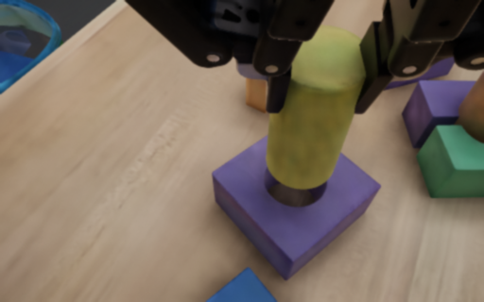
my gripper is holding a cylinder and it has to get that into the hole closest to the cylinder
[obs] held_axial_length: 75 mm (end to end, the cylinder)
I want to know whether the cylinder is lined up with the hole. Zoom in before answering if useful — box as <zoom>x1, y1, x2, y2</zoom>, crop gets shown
<zoom>170, 10, 410, 250</zoom>
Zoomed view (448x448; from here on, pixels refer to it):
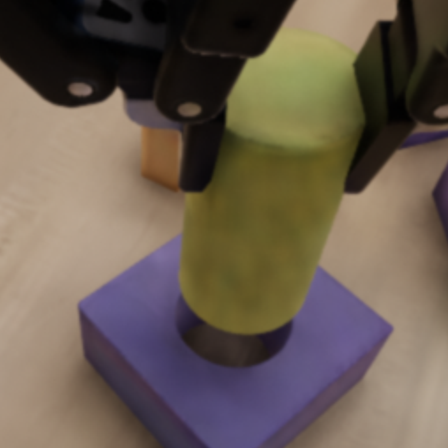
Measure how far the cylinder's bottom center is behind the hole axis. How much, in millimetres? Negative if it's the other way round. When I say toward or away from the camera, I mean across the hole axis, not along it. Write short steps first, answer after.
Bottom at [242, 279], hole at [233, 315]
Gap along the axis ≈ 27.0 mm
Pushed straight in, it lands at [232, 325]
Its miss has a component of 10.1 px toward the viewer
Scale that way ≈ 2.55 px/mm
Offset = 10.1 / 2.55 = 4.0 mm
Answer: -4.0
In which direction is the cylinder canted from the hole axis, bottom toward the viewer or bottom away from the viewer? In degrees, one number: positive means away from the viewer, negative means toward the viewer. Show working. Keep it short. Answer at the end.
If it were straight, the cylinder would be seen about 35° from end-on
It's seen about 34° from end-on
Its top leans 35 - 34 = 1° toward the viewer, so its bottom points away from the viewer
Answer: +1
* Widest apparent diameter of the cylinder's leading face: 129 px
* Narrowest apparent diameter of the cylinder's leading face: 105 px
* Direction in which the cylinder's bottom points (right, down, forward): [0.01, 0.57, 0.82]
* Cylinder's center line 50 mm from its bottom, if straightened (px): [268, 162]
